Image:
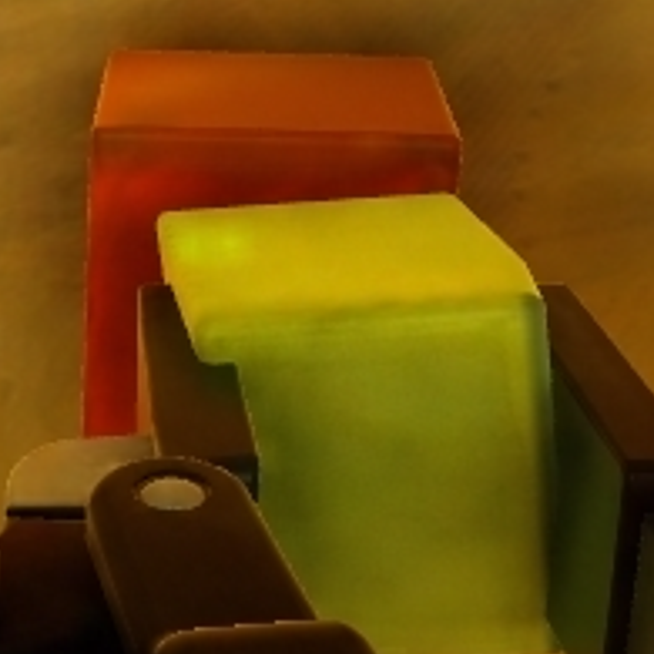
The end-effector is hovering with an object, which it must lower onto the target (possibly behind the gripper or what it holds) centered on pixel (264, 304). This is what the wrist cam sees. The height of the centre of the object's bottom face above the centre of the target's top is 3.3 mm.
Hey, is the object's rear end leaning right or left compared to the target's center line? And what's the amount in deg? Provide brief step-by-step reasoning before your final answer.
Leading end at (321, 351)
20 mm back along its center line: (338, 446)
If it were straight, that would be at (338, 449)
The difference has a component of 0.6 px right
At about 11.29 px/mm, that's 0.6 / 11.29 = 0.1 mm
Its rear end leans asin(0.1 / 20) = 0° that way
So: 0°
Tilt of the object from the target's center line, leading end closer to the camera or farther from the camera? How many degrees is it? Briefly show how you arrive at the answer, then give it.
Leading end at (321, 351)
20 mm back along its center line: (338, 446)
If it were straight, that would be at (338, 449)
The difference has a component of 3.5 px closer to the camera
At about 9.91 px/mm, that's 3.5 / 9.91 = 0.4 mm
Its rear end leans asin(0.4 / 20) = 1° that way, so its leading end points farther from the camera
So: Farther, 1°
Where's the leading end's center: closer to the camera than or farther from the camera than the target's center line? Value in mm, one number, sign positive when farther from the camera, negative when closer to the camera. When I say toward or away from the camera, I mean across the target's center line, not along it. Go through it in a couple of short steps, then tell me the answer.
Leading end at (321, 351), target at (264, 304)
Gap along the axis ≈ 3.3 mm
Pushed straight on, it lands at (319, 336)
Its miss has a component of 39.0 px farther from the camera
Scale that way ≈ 8.93 px/mm
Offset = 39.0 / 8.93 = 4.4 mm
So: +4.4
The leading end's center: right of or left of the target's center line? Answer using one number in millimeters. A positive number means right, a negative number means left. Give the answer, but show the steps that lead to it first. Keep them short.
Leading end at (321, 351), target at (264, 304)
Gap along the axis ≈ 3.3 mm
Pushed straight on, it lands at (319, 336)
Its miss has a component of 49.5 px right
Scale that way ≈ 9.88 px/mm
Offset = 49.5 / 9.88 = 5.0 mm
So: +5.0
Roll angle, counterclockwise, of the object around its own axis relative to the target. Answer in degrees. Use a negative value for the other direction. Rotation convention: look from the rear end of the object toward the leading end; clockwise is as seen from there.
+9
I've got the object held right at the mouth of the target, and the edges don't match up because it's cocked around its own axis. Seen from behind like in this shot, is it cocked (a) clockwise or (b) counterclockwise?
b
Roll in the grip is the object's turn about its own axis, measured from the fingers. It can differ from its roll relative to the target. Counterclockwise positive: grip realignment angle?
-9°
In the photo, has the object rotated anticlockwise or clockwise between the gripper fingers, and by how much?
It has rotated 9° anticlockwise between the fingers.
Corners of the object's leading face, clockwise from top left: (155, 210), (456, 176), (482, 487), (197, 514)
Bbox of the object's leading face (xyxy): [155, 176, 482, 514]
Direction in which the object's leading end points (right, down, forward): [0.08, -0.31, 0.95]
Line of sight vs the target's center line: 25°
